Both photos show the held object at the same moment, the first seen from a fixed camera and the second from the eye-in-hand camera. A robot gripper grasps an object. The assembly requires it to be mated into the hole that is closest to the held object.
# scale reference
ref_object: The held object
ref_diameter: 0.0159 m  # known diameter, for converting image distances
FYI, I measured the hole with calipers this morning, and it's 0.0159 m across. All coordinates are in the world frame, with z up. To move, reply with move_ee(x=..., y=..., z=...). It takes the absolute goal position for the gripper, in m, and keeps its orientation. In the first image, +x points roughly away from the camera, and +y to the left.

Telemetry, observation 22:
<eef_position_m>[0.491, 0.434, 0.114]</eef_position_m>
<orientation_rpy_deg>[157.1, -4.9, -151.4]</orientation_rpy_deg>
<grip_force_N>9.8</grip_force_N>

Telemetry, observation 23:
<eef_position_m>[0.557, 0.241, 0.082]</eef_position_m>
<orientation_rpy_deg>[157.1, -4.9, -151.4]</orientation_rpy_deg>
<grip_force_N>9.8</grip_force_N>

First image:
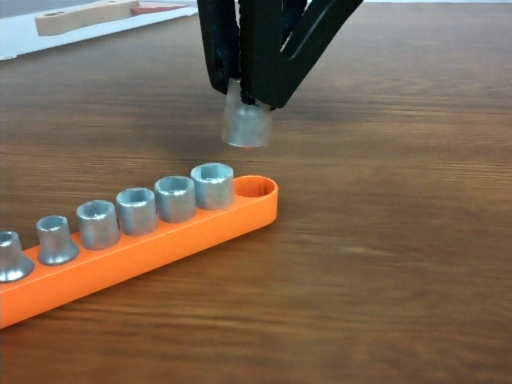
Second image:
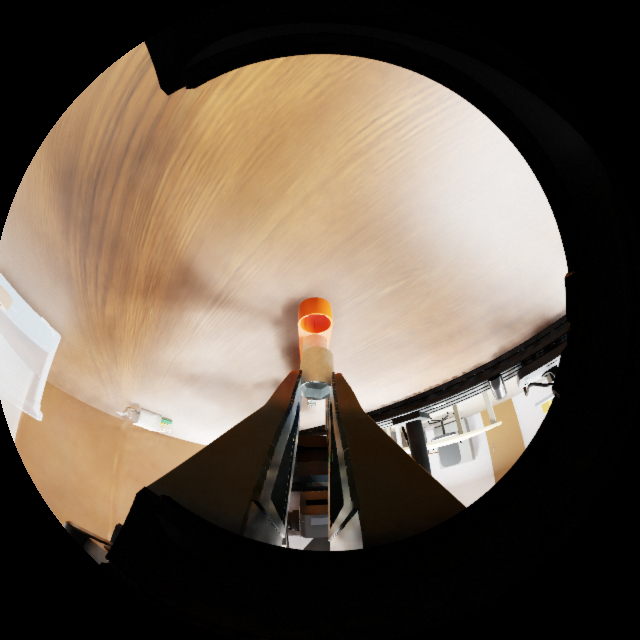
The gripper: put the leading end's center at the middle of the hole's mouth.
move_ee(x=0.559, y=0.238, z=0.064)

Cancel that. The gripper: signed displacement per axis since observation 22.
[0.066, -0.193, -0.032]

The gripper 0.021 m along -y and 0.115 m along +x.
move_ee(x=0.672, y=0.220, z=0.082)
